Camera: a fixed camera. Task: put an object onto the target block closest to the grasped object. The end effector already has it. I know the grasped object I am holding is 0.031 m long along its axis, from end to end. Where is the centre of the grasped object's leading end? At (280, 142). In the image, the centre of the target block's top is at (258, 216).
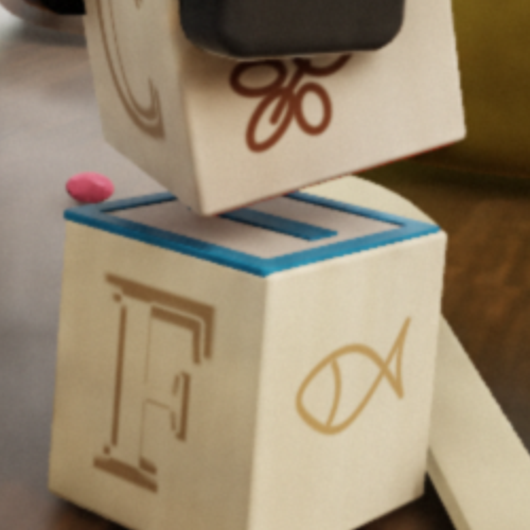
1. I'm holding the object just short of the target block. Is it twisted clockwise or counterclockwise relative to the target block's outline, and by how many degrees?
Clockwise, 24 degrees.
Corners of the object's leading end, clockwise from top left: (102, 144), (341, 79), (469, 140), (202, 222)
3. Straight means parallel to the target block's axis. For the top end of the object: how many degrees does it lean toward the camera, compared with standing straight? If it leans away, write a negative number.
+8°
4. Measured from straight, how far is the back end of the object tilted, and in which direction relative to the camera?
8°, toward the camera
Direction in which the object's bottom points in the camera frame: [0.10, 0.96, 0.27]
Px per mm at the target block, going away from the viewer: 2.4
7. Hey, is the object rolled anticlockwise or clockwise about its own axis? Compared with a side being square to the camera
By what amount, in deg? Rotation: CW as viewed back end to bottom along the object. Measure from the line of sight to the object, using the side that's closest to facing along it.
23 degrees anticlockwise
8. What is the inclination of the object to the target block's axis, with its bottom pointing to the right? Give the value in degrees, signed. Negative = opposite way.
11
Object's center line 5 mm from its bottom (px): (274, 98)
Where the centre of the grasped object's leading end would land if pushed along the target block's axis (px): (275, 213)
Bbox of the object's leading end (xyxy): [102, 79, 469, 222]
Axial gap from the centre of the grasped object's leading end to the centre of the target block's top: 7.6 mm
